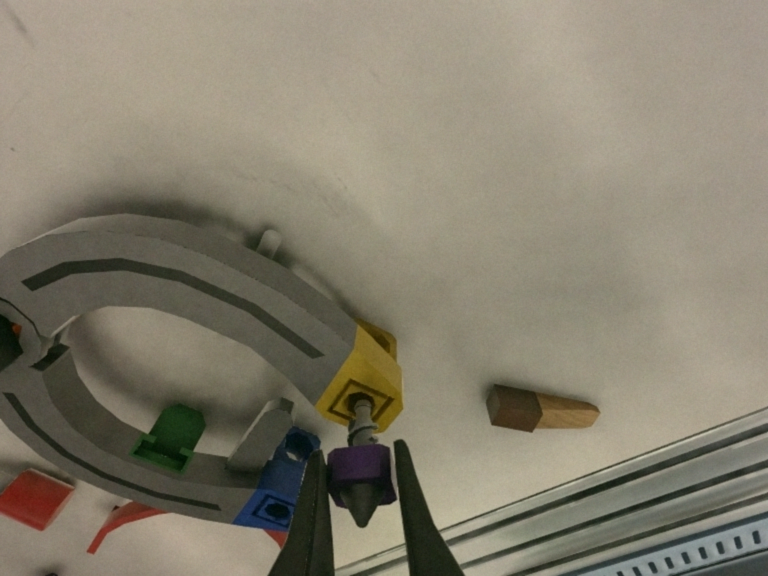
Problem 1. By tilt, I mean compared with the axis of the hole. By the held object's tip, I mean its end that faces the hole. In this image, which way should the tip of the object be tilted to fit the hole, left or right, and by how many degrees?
Right, 4 degrees
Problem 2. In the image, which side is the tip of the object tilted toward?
Left
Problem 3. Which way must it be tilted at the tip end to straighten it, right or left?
right
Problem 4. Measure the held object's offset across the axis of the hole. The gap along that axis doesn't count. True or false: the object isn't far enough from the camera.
True
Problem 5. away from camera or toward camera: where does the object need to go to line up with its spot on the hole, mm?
away from camera, 3.7 mm
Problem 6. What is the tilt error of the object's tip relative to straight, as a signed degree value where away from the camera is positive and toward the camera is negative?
-10°
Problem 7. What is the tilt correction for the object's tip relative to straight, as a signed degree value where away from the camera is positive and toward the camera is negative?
+10°
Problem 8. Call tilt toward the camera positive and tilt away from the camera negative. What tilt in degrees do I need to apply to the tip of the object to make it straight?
-10°
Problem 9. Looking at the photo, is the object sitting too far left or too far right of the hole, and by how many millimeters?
Too far right, 1.4 mm
